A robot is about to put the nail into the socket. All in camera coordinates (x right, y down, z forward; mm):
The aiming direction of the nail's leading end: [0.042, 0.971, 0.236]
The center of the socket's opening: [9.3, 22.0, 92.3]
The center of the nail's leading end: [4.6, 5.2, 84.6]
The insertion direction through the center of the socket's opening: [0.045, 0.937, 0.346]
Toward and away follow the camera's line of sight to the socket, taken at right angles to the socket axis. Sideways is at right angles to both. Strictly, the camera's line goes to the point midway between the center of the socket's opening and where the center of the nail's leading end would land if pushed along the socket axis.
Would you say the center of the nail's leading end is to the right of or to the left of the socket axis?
Left

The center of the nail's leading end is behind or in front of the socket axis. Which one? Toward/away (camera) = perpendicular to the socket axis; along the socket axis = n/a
In front

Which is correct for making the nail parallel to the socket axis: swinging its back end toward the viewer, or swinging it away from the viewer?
Toward
